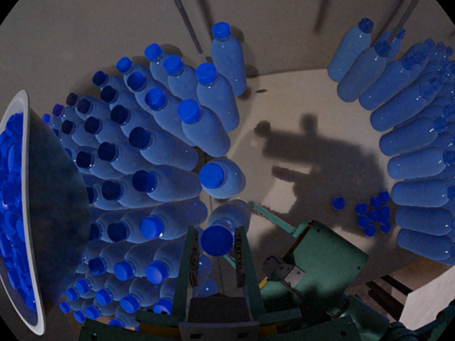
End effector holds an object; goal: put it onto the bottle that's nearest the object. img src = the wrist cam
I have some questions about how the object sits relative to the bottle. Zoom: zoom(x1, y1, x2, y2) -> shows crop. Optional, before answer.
zoom(180, 190, 280, 290)
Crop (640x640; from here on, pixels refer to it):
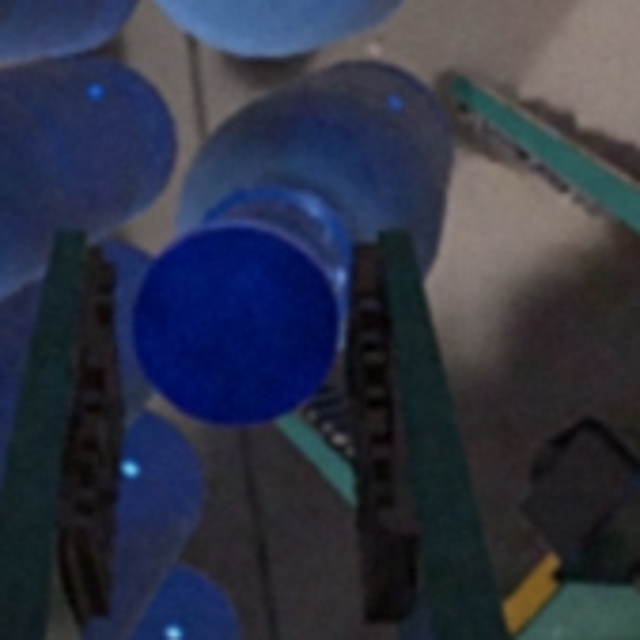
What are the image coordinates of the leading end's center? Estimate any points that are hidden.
[236, 317]
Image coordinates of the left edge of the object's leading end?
[135, 313]
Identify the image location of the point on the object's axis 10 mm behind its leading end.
[236, 325]
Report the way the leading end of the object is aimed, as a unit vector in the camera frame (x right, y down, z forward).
[-0.06, 0.25, 0.97]
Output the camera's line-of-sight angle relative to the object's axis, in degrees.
7°
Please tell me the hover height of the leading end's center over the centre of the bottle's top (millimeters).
28.4 mm
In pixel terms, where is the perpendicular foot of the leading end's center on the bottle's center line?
[221, 334]
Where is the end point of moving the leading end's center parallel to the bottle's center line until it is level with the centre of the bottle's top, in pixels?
[269, 273]
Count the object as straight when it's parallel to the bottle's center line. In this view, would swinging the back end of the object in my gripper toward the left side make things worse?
No
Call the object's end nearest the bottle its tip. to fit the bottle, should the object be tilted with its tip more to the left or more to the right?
right
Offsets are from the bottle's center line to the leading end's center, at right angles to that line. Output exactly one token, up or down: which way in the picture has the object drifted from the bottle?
up
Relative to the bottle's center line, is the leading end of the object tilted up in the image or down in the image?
Down
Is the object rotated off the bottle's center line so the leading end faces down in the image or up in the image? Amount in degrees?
Down, 9°
